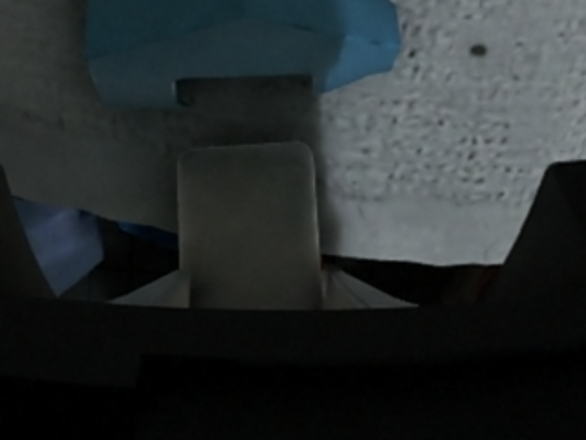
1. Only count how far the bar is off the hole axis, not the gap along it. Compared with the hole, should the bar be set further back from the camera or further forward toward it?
Further forward
